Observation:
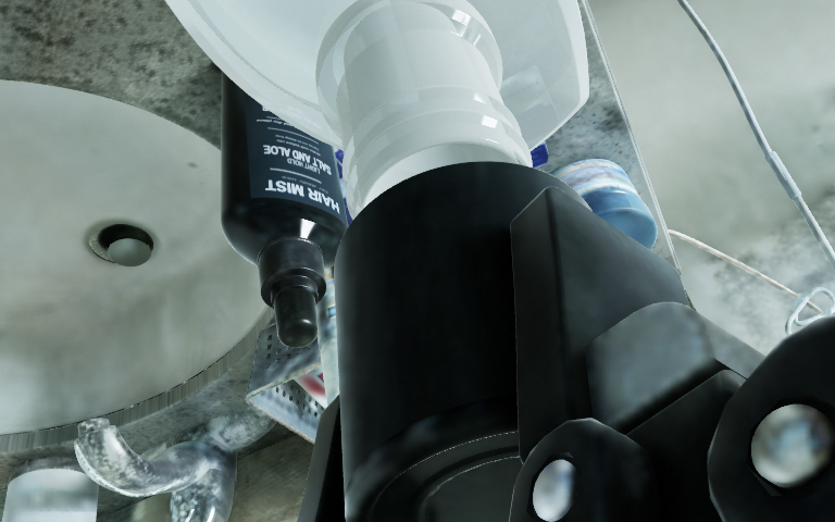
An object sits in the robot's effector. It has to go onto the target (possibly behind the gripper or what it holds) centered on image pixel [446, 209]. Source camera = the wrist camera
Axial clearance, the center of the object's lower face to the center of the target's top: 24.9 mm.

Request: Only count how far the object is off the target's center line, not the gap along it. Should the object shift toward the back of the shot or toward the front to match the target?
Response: Toward the back
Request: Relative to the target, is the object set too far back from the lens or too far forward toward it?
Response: Too far forward toward the lens, 12.9 mm.
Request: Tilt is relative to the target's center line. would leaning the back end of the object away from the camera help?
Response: yes
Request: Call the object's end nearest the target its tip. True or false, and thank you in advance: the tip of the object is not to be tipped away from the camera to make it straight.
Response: True
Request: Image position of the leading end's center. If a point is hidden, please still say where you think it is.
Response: (467, 266)
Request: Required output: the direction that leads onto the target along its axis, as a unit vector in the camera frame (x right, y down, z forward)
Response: [-0.18, -0.74, 0.64]
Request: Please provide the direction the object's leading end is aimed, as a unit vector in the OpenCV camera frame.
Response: [-0.10, -0.71, 0.70]
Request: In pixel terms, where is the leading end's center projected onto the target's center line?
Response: (477, 313)
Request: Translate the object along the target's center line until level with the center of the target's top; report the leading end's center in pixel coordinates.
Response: (435, 160)
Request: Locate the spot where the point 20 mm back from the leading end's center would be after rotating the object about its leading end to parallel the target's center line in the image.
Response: (500, 375)
